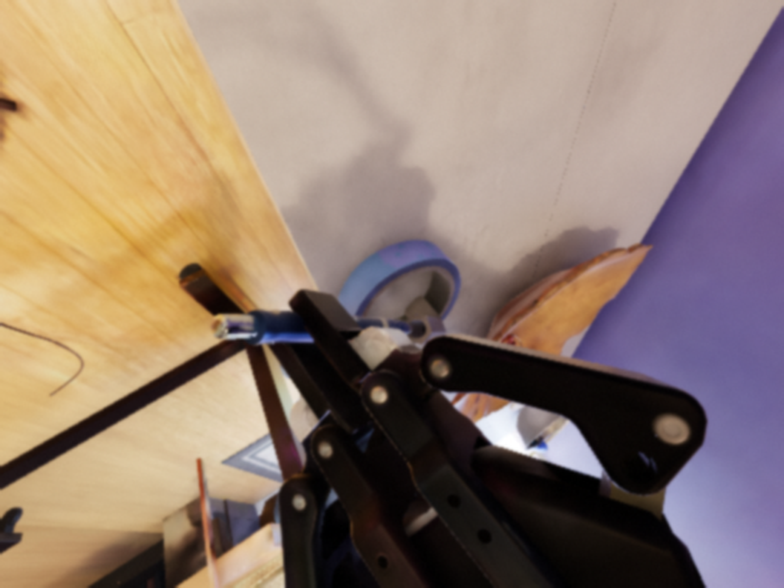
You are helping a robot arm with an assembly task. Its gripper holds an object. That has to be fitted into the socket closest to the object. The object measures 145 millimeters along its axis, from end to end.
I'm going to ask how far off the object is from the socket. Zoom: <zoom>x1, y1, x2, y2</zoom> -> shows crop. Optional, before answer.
<zoom>320, 240, 480, 400</zoom>
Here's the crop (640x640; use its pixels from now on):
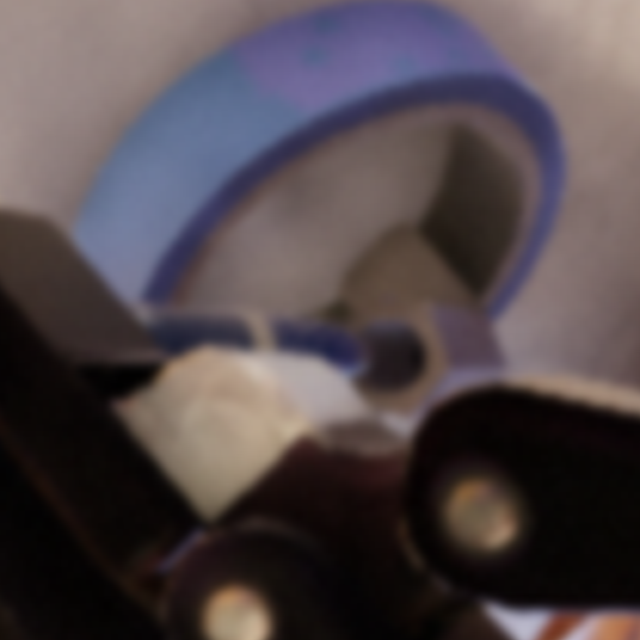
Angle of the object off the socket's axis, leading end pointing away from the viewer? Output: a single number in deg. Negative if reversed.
0
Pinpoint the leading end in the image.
[364, 355]
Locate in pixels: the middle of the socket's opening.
[388, 355]
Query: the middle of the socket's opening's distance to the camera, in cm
22.0 cm
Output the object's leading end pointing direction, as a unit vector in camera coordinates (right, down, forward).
[0.39, 0.11, 0.91]
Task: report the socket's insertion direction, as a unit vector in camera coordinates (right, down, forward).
[0.39, 0.11, 0.92]
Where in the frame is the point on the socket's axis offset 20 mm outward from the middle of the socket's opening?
[348, 355]
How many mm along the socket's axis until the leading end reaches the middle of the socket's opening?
Hard to tell from this far: probably 5 to 28 mm. A closer look would settle it.
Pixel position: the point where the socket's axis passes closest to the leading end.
[374, 355]
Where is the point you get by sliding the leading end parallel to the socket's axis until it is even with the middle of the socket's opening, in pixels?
[379, 355]
